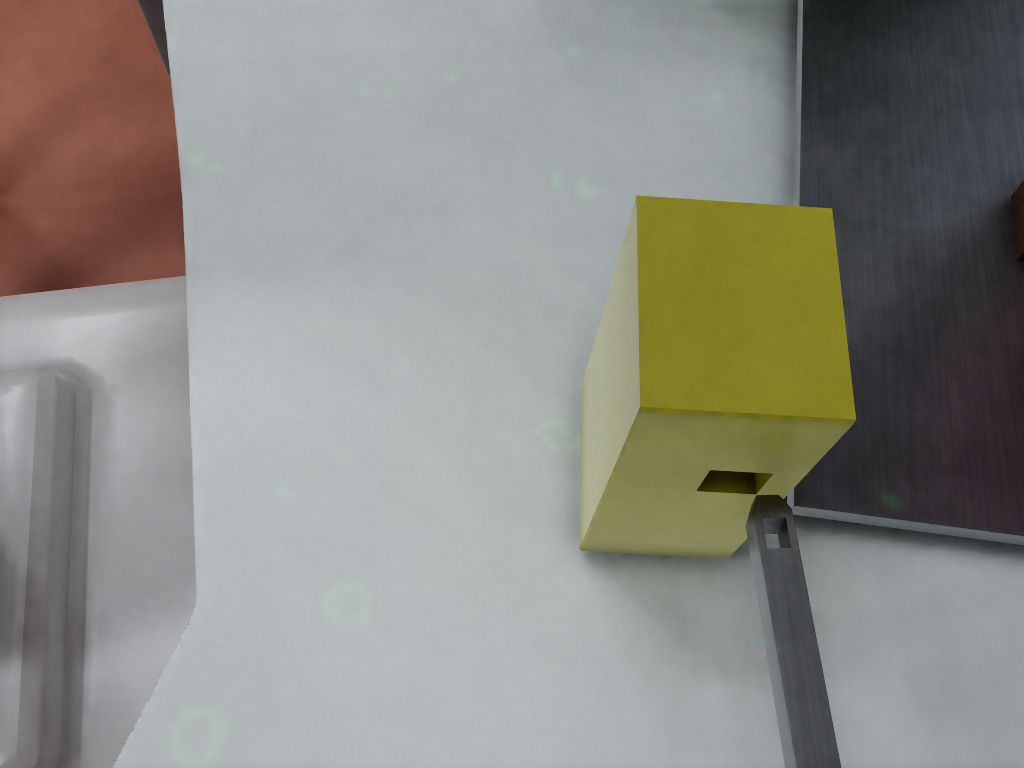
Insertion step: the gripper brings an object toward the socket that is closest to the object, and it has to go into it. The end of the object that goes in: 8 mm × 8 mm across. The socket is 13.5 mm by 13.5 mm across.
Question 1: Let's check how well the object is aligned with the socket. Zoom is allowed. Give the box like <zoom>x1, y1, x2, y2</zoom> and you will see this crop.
<zoom>630, 340, 930, 640</zoom>
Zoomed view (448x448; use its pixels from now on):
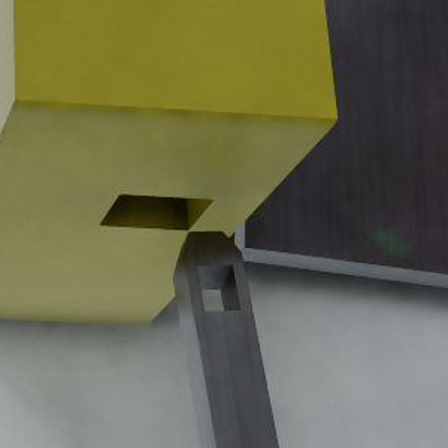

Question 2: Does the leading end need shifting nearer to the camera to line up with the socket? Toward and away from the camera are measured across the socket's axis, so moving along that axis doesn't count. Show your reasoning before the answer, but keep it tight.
Leading end at (201, 238), socket at (155, 213)
Gap along the axis ≈ 5.7 mm
Pushed straight in, it lands at (199, 200)
Its miss has a component of 11.2 px nearer to the camera
Scale that way ≈ 2.4 px/mm
Offset = 11.2 / 2.4 = 4.7 mm
=> No

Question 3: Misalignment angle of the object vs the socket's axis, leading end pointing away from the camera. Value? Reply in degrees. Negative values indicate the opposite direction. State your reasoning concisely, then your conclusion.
Leading end at (201, 238)
20 mm back along its center line: (226, 374)
If it were straight, that would be at (211, 380)
The difference has a component of 4.0 px nearer to the camera
At about 1.83 px/mm, that's 4.0 / 1.83 = 2.2 mm
Its back end leans asin(2.2 / 20) = 6° that way, so its leading end points further from the camera
=> 6

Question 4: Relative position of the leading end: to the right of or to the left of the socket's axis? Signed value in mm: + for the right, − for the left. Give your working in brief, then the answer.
Leading end at (201, 238), socket at (155, 213)
Gap along the axis ≈ 5.7 mm
Pushed straight in, it lands at (199, 200)
Its miss has a component of 44.8 px to the right
Scale that way ≈ 7.18 px/mm
Offset = 44.8 / 7.18 = 6.2 mm
=> 6.2

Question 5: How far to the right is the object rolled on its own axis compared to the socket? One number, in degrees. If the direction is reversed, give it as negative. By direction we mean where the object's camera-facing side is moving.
-4

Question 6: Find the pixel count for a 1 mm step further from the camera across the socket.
2.3

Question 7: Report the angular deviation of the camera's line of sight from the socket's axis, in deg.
70

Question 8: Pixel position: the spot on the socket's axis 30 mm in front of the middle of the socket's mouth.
(167, 421)

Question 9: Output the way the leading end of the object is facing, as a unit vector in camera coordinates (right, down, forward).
[-0.03, -0.84, 0.54]

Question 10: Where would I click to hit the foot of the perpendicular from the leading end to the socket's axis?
(157, 250)
